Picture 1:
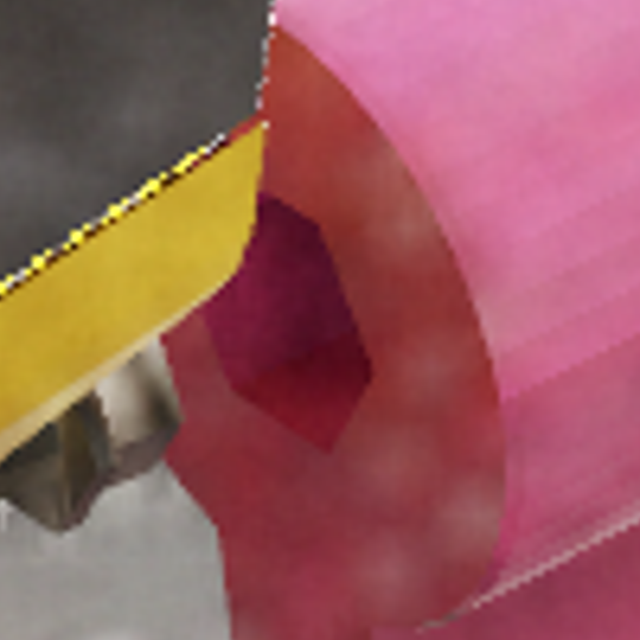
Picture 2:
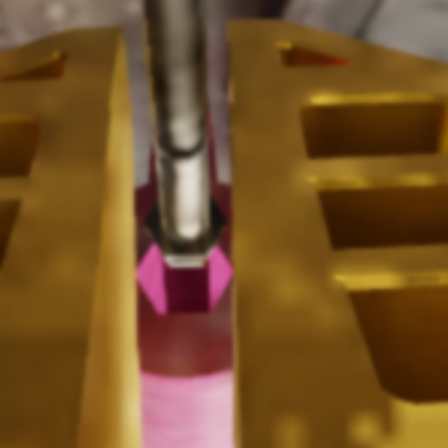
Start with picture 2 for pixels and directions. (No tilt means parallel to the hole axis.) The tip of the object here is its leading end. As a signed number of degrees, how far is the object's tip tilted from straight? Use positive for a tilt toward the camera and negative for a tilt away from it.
-5.0°
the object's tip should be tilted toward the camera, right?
yes
